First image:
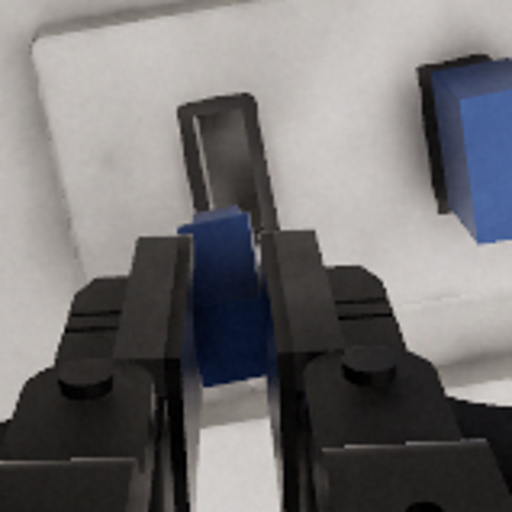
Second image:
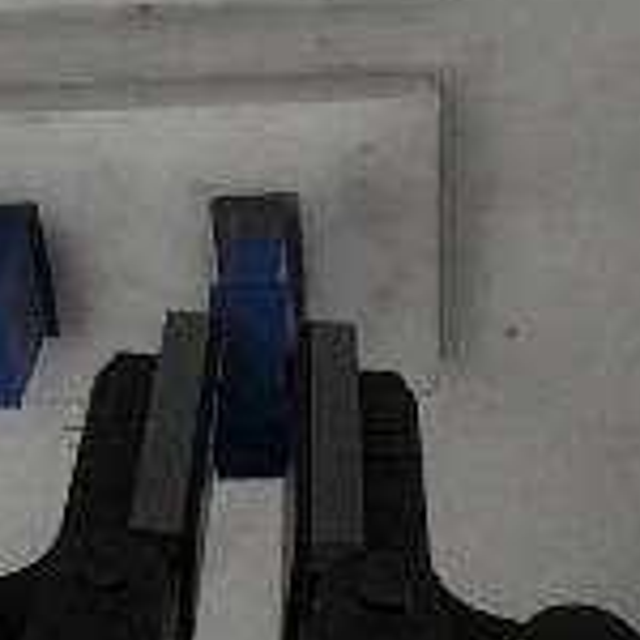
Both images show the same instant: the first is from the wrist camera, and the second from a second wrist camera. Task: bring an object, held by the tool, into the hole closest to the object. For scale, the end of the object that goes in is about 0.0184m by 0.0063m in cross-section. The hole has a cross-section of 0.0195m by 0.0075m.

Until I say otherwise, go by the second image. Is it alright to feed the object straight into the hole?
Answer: No. Tilt the object's rear end 5° closer to the camera, pivoting on its leading end. Move the object 1 mm left and 8 mm farther from the camera. Then push it straight in.
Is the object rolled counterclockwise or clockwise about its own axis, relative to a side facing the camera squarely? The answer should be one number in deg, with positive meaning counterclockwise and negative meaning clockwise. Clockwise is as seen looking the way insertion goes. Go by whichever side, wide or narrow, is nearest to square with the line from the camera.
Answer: 9
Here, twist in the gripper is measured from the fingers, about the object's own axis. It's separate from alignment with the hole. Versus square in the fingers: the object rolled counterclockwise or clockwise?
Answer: counterclockwise
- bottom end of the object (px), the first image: x=228, y=272
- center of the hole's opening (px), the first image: x=228, y=174
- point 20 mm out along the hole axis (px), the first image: x=229, y=222
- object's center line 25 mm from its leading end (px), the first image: x=231, y=337
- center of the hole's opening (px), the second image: x=260, y=267
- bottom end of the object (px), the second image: x=263, y=293
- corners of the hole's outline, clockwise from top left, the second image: x=227, y=209, x=283, y=208, x=291, y=322, x=238, y=324
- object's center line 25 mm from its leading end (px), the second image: x=251, y=440
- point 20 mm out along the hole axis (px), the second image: x=254, y=360
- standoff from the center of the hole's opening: 17 mm
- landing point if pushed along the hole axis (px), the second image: x=267, y=217
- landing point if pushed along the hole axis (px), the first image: x=227, y=228
